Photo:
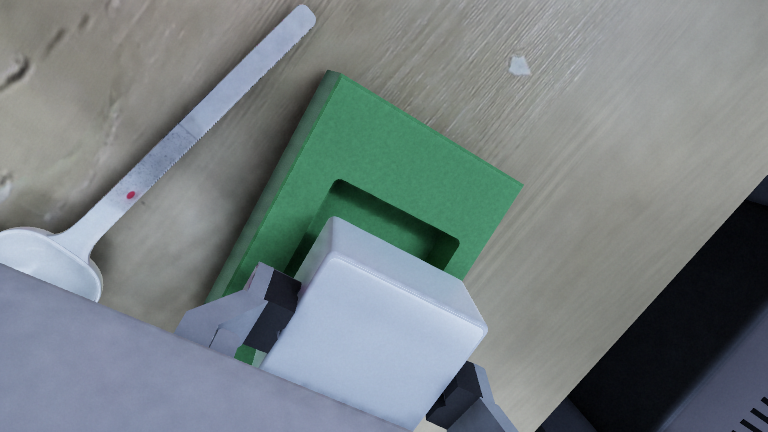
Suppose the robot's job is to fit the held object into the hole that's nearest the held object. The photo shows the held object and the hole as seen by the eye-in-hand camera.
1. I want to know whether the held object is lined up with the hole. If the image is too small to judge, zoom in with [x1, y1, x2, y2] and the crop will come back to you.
[100, 10, 510, 420]
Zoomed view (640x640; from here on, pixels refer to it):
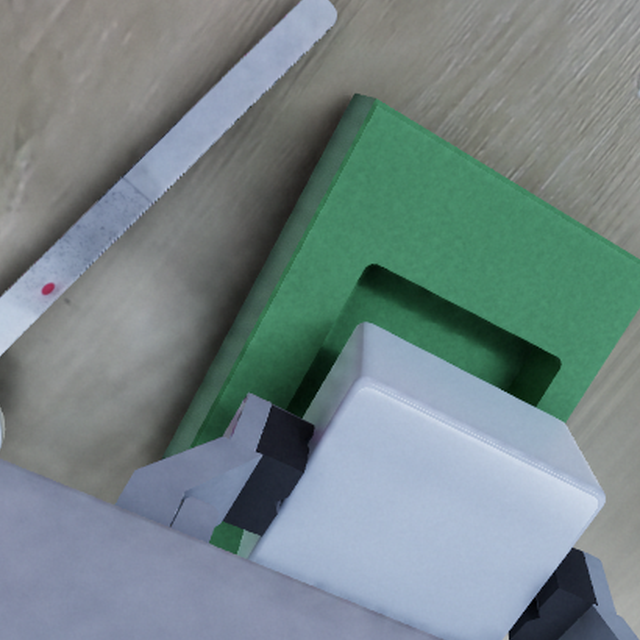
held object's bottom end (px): (408, 468)
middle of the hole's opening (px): (414, 411)
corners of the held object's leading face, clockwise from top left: (361, 317), (570, 424), (448, 596), (246, 512)
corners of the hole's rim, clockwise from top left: (369, 259), (565, 360), (452, 538), (254, 465)
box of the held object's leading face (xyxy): [246, 317, 570, 596]
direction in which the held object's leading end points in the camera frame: [-0.10, -0.35, 0.93]
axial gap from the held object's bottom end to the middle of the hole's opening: 12.4 mm
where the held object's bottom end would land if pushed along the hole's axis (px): (399, 443)
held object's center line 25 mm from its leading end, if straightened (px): (431, 533)

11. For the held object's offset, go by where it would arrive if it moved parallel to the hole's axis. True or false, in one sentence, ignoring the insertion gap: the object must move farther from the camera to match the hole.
False, it must not move farther from the camera.

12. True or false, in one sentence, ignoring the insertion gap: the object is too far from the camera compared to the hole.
True, it is too far from the camera.

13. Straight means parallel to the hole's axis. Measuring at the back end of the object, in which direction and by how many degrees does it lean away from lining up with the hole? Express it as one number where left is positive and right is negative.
+7°

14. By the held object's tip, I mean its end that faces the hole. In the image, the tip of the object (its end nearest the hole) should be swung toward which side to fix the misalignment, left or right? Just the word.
left
